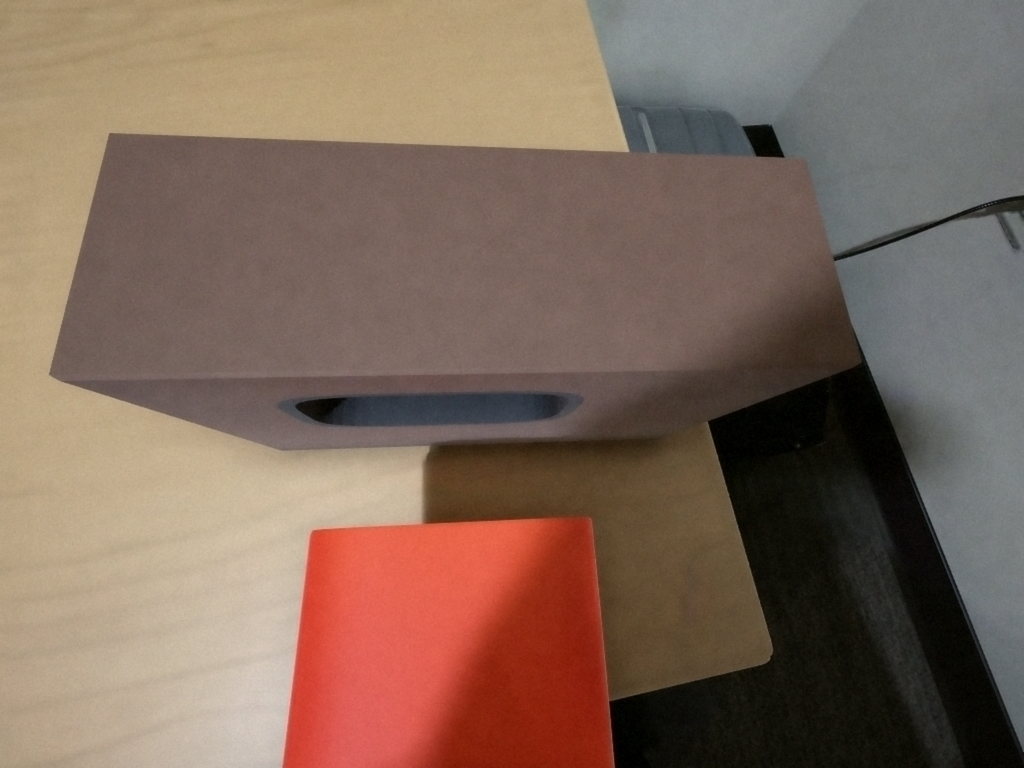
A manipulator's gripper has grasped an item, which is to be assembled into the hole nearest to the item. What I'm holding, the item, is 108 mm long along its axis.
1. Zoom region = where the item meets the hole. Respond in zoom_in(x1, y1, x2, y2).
zoom_in(30, 138, 660, 768)
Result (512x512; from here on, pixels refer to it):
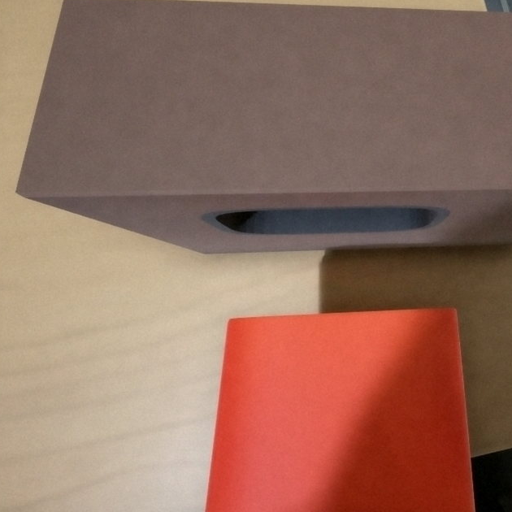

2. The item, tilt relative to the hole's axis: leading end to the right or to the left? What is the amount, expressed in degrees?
Right, 1°

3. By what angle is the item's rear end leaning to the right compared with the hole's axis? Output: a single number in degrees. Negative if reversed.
-1

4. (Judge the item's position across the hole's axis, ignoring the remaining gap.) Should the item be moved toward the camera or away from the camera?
away from the camera

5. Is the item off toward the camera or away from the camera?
toward the camera

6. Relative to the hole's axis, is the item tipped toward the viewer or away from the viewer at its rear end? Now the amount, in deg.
Toward, 5°
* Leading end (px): (346, 313)
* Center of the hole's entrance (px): (331, 222)
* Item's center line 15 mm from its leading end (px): (345, 402)
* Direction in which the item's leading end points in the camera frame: [-0.04, -0.94, 0.35]
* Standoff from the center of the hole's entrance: 18 mm
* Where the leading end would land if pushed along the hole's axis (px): (345, 220)
